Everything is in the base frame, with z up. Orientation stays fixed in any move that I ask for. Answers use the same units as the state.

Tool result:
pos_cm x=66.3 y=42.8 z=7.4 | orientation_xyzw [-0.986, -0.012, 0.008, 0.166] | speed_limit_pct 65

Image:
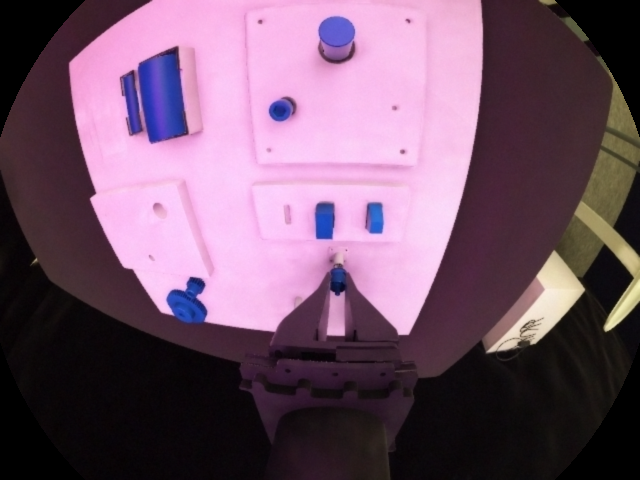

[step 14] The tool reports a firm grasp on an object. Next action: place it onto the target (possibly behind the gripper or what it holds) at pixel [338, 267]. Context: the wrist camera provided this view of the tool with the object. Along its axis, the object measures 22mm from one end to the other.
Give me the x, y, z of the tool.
x=66.3 y=42.8 z=7.4
